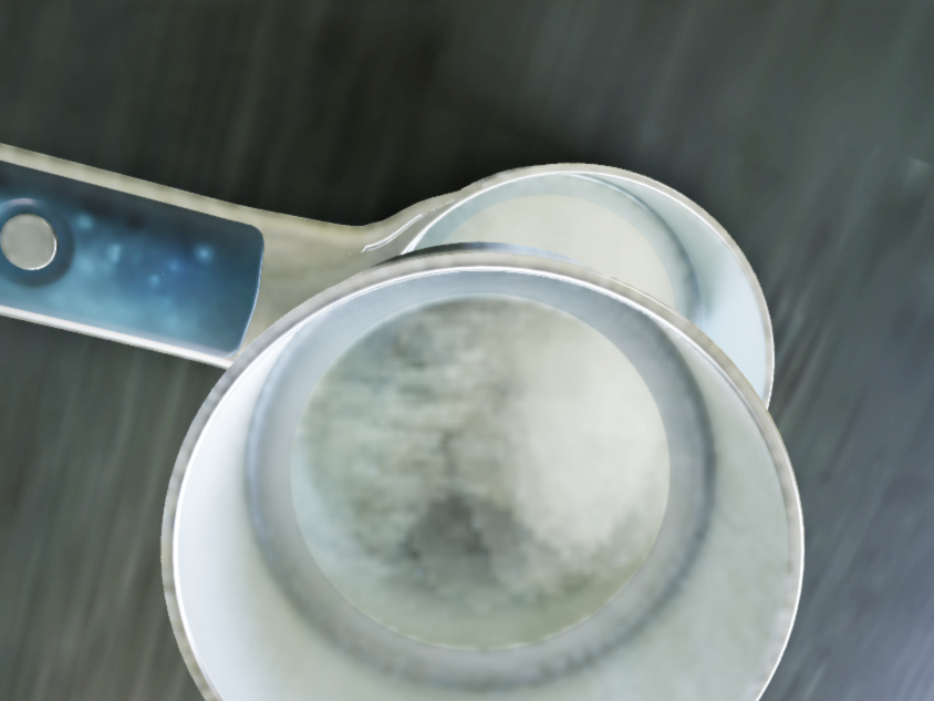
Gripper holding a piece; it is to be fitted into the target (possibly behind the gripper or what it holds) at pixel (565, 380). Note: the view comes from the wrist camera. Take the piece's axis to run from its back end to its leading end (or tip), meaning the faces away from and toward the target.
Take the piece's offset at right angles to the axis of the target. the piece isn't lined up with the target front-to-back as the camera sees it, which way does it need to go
back, away from the camera
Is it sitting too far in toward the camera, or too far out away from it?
Too far in toward the camera
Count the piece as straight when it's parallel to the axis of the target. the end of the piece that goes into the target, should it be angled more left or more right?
left
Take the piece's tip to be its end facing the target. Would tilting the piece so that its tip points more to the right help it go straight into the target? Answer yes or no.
no
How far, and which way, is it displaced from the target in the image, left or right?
15 mm left
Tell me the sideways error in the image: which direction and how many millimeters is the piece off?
Left, 15 mm
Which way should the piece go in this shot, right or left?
It should go right.
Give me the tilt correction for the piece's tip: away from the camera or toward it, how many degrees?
Toward the camera, 3°
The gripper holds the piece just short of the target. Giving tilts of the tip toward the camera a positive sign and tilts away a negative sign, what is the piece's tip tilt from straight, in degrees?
-3°
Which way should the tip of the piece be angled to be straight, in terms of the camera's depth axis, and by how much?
Toward the camera, 3°
